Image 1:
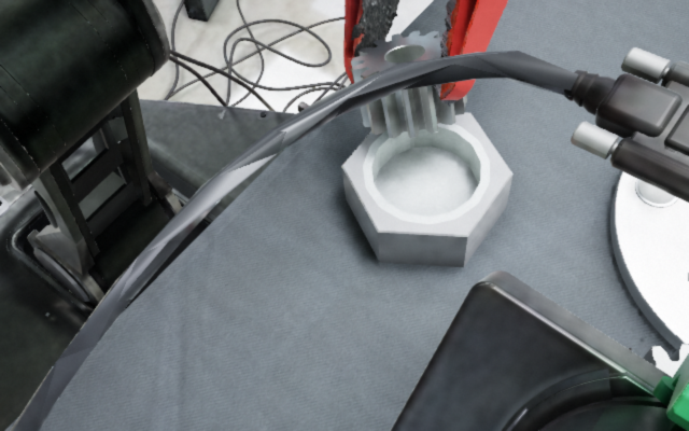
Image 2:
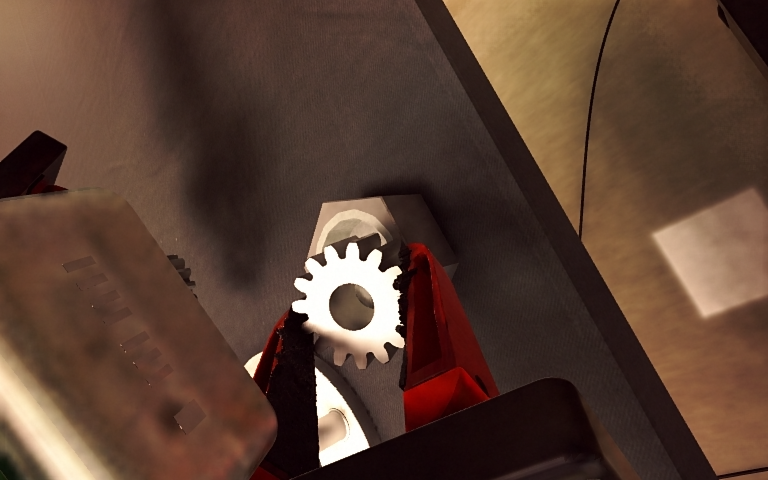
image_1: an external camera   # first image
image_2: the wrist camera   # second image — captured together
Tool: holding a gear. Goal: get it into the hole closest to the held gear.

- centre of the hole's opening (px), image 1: (426, 169)
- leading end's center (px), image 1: (414, 111)
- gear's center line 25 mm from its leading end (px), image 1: (404, 54)
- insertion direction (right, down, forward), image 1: [0.07, 0.51, 0.86]
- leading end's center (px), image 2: (374, 288)
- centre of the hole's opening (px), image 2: (355, 269)
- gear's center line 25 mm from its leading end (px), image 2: (351, 307)
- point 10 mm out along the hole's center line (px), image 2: (338, 273)
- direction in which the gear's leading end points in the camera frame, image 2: [0.27, -0.13, 0.95]
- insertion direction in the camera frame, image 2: [0.65, -0.11, 0.75]
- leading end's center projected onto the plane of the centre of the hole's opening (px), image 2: (393, 283)
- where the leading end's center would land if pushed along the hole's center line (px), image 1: (414, 128)
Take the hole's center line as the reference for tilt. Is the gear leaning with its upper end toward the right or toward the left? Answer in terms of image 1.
Its upper end is leaning toward the left.
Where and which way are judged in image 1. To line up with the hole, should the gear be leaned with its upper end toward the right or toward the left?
Its upper end should be leaned toward the right.
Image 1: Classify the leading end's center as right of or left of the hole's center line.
left
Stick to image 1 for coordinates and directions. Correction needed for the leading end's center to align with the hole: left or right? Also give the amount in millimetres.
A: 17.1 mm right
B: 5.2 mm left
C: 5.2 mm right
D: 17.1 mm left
C
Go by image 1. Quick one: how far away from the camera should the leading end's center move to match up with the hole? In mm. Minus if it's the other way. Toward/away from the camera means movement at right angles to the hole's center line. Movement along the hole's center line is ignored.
-20.1
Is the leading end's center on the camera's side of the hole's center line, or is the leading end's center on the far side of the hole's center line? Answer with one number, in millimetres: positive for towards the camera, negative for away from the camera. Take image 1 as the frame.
-20.1
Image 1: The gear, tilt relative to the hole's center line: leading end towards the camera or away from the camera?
towards
